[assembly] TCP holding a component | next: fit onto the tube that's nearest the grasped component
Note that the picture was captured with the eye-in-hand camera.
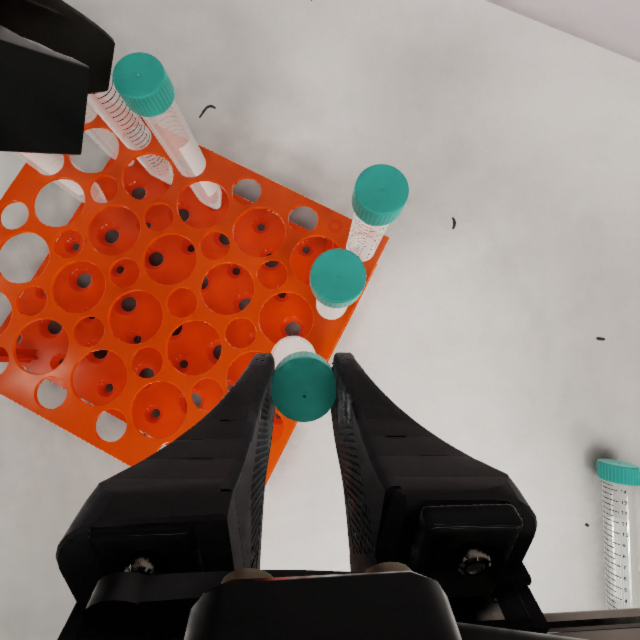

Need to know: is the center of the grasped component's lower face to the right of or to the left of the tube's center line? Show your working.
Leading end at (303, 382), tube at (293, 358)
Gap along the axis ≈ 4.8 mm
Pushed straight on, it lands at (304, 381)
Its miss has a component of 11.1 px to the right
Scale that way ≈ 2.8 px/mm
Offset = 11.1 / 2.8 = 4.0 mm
Final answer: Right

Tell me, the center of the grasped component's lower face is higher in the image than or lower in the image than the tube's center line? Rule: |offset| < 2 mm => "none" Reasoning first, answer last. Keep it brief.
Leading end at (303, 382), tube at (293, 358)
Gap along the axis ≈ 4.8 mm
Pushed straight on, it lands at (304, 381)
Its miss has a component of 22.9 px toward the bottom of the picture
Scale that way ≈ 2.82 px/mm
Offset = 22.9 / 2.82 = 8.1 mm
Final answer: Lower

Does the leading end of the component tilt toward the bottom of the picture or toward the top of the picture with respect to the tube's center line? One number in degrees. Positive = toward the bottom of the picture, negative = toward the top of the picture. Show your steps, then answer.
Leading end at (303, 382)
10 mm back along its center line: (304, 389)
If it were straight, that would be at (302, 383)
The difference has a component of 6.4 px toward the bottom of the picture
At about 3.24 px/mm, that's 6.4 / 3.24 = 2.0 mm
Its tail end leans asin(2.0 / 10) = 12° that way, so its leading end points toward the top of the picture
Final answer: -12

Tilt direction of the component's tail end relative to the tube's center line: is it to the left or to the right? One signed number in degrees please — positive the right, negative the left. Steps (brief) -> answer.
Leading end at (303, 382)
10 mm back along its center line: (304, 389)
If it were straight, that would be at (302, 383)
The difference has a component of 2.0 px to the right
At about 3.18 px/mm, that's 2.0 / 3.18 = 0.6 mm
Its tail end leans asin(0.6 / 10) = 3° that way, so its leading end points to the left
Final answer: 3
